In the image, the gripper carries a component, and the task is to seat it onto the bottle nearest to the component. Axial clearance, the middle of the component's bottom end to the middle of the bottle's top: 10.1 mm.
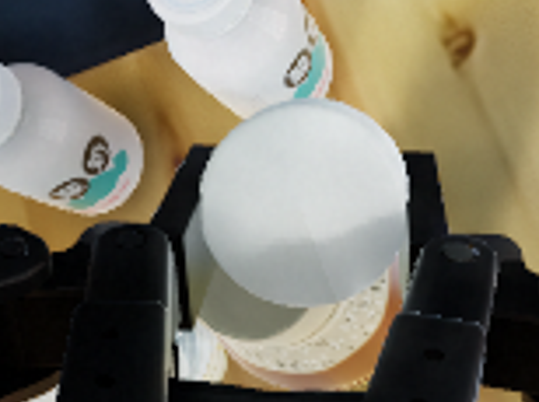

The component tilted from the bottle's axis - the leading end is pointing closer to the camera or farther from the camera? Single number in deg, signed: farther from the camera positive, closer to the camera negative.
15

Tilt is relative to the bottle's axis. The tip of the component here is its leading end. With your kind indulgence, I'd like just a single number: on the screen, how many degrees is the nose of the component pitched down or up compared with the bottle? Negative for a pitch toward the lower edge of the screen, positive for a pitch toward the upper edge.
+16°

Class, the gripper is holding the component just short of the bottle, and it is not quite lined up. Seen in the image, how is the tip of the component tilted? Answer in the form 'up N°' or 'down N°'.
up 16°

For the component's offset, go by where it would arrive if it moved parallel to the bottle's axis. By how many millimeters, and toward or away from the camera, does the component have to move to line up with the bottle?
8.6 mm away from the camera.

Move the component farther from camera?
Yes

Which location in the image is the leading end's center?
[310, 194]

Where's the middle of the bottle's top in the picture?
[249, 270]

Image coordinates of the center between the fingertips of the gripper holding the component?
[313, 189]

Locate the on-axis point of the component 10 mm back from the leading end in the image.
[305, 204]

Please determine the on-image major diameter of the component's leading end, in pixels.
196

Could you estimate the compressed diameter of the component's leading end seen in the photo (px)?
187

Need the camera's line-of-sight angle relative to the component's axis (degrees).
12

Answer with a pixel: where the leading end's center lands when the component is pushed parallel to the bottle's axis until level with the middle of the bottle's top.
[321, 201]

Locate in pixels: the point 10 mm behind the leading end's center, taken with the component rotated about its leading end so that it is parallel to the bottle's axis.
[297, 185]
